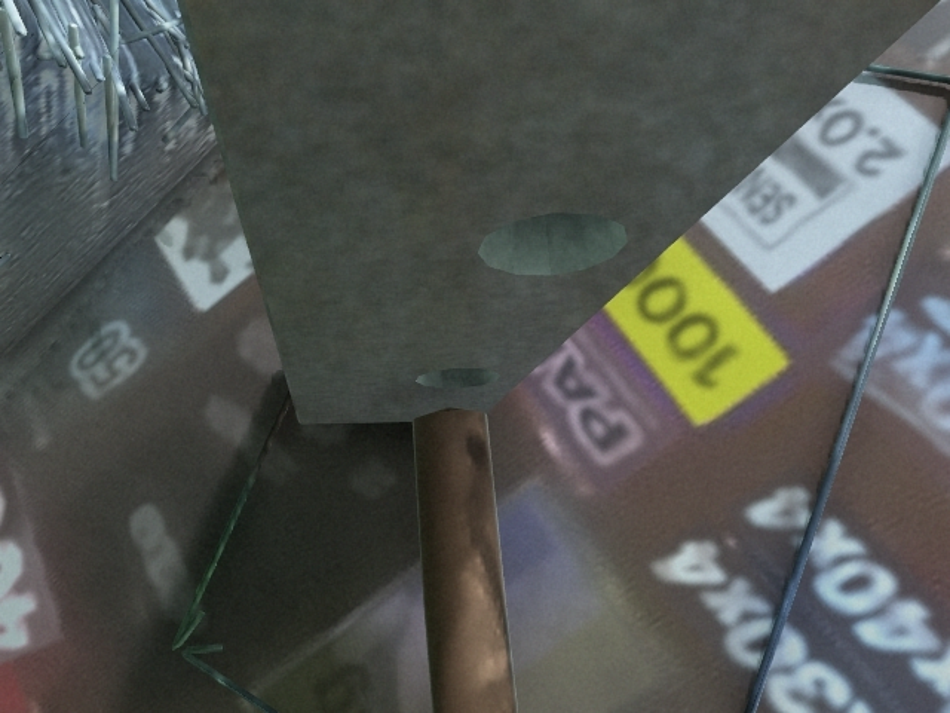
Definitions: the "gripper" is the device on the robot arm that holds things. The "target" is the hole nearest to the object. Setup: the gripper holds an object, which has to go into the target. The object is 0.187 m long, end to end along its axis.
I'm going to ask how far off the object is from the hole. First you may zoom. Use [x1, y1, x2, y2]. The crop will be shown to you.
[250, 280, 650, 680]
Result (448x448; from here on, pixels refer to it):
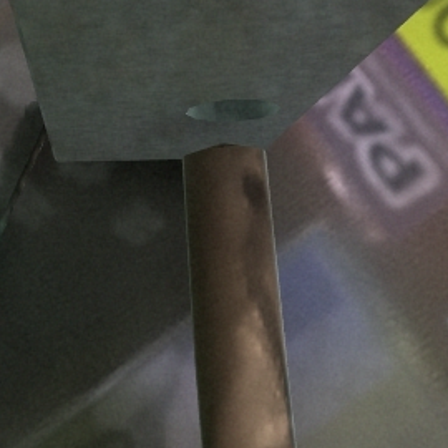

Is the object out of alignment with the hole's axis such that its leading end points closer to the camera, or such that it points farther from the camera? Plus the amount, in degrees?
0°

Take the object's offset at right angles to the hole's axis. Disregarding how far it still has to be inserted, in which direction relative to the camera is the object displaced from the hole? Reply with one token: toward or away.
away

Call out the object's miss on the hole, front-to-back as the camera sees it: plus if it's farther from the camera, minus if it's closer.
+2.4 mm
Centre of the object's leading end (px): (225, 142)
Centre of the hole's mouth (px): (233, 111)
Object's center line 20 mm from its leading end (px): (232, 264)
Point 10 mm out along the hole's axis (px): (236, 170)
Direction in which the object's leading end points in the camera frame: [-0.07, -0.96, 0.27]
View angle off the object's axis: 79°
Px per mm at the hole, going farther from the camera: 1.4
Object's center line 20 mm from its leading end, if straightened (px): (231, 264)
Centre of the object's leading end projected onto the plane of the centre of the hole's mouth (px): (223, 114)
